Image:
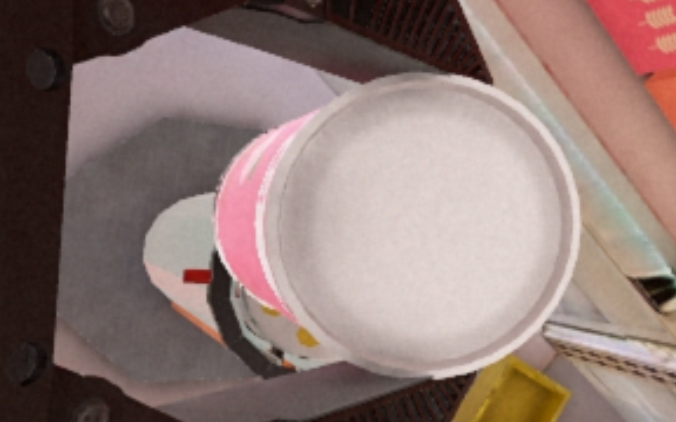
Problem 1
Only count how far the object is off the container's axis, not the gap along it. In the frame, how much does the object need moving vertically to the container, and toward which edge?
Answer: 22.8 mm, toward the bottom edge

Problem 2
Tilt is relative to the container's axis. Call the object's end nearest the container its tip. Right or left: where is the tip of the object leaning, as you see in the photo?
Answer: right

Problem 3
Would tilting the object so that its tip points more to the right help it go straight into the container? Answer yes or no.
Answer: no

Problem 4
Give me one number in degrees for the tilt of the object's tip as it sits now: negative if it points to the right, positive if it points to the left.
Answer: -3°

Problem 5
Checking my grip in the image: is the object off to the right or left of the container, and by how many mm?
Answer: Left, 13.8 mm

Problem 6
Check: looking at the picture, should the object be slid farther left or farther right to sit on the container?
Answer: Farther right
